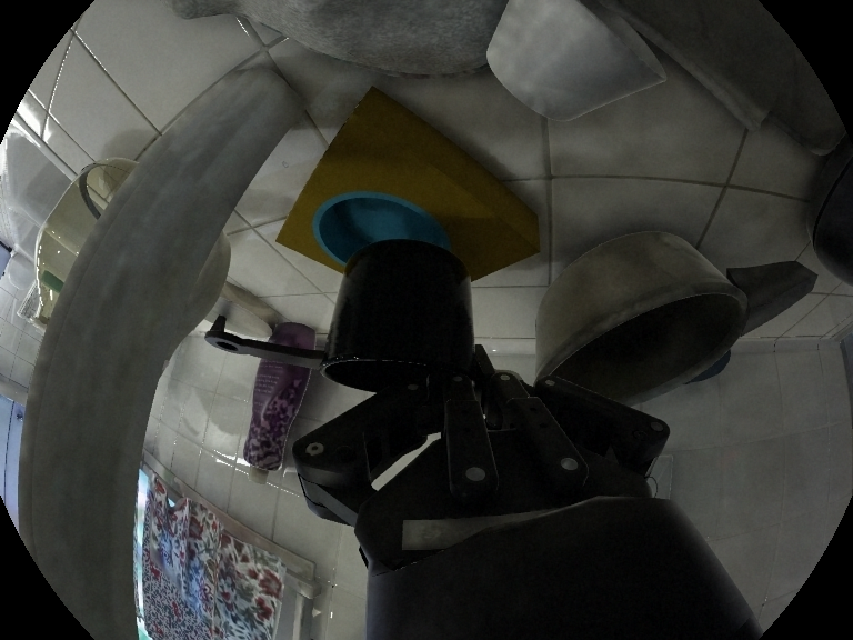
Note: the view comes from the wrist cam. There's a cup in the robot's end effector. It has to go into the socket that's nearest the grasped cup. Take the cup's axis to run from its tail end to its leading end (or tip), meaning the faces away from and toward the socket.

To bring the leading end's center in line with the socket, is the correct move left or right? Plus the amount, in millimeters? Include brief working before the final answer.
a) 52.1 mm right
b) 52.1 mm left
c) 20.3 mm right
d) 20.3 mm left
Leading end at [408, 274], socket at [379, 243]
Gap along the axis ≈ 16.6 mm
Pushed straight in, it lands at [413, 251]
Its miss has a component of 34.3 px right
Scale that way ≈ 1.69 px/mm
Offset = 34.3 / 1.69 = 20.3 mm
Answer: d
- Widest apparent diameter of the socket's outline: 127 px
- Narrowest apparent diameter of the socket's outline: 75 px
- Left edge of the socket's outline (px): [319, 229]
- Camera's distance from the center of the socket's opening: 18.9 cm
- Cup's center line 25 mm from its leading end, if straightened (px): [399, 314]
